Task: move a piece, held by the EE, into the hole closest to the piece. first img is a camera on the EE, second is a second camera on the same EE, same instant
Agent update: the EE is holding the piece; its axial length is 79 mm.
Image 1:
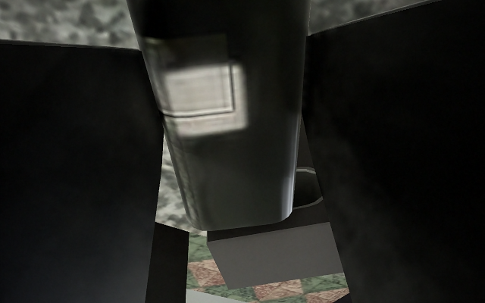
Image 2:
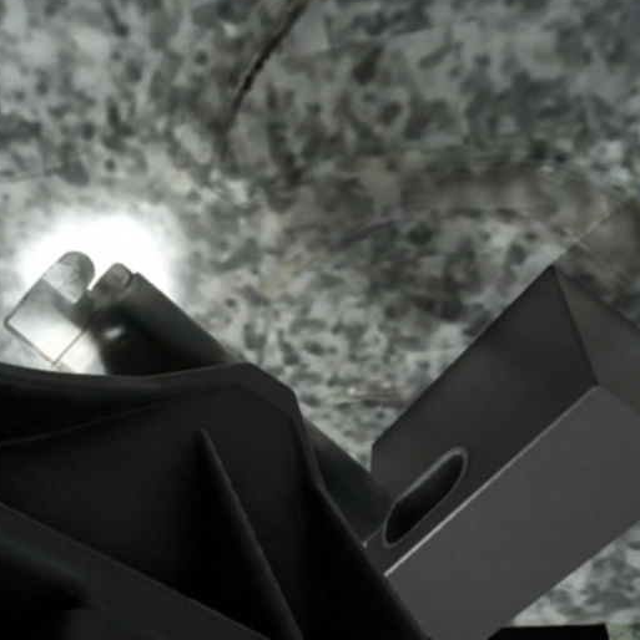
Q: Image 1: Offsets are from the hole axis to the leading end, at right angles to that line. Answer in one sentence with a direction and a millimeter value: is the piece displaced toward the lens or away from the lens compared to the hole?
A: It is displaced 11.2 mm toward the lens.
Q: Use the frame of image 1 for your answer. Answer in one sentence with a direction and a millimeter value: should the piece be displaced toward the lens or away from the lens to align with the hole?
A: It should be displaced 11.2 mm away from the lens.
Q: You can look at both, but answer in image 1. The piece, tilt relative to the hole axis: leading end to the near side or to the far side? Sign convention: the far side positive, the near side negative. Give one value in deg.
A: +1.7
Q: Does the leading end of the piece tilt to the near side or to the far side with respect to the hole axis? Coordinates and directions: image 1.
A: Far side
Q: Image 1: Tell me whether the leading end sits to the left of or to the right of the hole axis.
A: Left
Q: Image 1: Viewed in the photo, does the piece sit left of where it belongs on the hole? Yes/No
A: Yes
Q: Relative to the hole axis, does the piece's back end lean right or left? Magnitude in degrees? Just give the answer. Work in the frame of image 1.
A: 7.9° right
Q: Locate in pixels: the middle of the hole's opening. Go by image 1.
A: (277, 190)
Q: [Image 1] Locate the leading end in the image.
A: (240, 208)
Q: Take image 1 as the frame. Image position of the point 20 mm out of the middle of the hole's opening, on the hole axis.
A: (266, 136)
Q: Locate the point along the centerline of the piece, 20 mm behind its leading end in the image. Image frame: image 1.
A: (234, 144)
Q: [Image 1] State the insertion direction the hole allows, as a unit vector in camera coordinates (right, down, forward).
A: [0.19, 0.71, 0.68]
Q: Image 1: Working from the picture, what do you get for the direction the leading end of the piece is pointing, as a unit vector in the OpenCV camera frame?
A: [0.06, 0.72, 0.70]
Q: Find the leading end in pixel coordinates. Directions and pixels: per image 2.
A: (353, 534)
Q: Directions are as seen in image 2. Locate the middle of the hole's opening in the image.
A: (423, 495)
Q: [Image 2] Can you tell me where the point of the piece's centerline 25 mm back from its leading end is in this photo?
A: (261, 457)
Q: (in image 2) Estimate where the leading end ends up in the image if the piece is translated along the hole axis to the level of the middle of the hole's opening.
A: (395, 562)
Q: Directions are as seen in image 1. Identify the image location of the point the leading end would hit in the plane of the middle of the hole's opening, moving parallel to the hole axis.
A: (248, 234)
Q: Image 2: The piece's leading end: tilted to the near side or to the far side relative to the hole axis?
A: Far side
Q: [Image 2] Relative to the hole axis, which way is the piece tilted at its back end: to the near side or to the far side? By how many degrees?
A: 5.2° to the near side
